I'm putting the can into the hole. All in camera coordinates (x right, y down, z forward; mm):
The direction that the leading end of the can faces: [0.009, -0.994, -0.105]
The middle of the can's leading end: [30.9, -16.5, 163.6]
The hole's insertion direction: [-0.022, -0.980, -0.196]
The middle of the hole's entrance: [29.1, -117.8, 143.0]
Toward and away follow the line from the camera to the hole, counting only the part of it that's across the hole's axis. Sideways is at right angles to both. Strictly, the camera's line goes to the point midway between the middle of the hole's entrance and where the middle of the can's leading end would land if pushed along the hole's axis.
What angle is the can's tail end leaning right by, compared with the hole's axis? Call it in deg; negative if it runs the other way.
-1

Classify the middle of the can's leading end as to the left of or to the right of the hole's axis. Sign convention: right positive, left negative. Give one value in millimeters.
-1

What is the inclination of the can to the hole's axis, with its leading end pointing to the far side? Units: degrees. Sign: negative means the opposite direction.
+6
